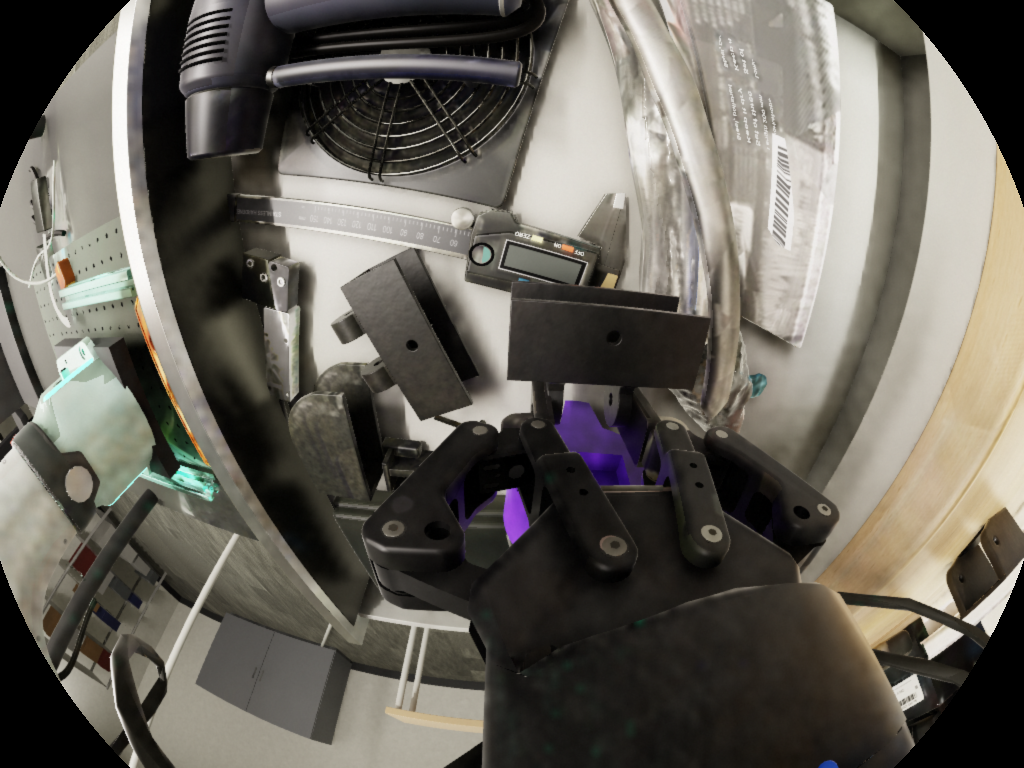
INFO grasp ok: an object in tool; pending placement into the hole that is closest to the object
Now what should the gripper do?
Swing the object's tail end 4.0° right and 3.3° closer to the camera, pivoting on its leading end. Move the object 10 mm right and 8 mm closer to the camera. Then push it straight in.

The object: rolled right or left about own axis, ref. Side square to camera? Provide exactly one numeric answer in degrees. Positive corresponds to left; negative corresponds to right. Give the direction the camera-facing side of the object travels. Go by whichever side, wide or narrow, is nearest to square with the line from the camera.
-14.3
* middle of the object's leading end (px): (581, 421)
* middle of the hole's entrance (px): (589, 470)
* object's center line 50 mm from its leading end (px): (598, 314)
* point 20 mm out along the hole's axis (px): (599, 437)
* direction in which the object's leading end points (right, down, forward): [-0.06, 0.89, 0.45]
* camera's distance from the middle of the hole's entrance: 17.7 cm

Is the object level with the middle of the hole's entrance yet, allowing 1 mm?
no
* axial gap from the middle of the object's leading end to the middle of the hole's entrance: 20 mm
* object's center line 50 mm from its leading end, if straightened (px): (606, 318)
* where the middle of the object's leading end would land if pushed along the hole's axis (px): (572, 455)
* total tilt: 5.2°
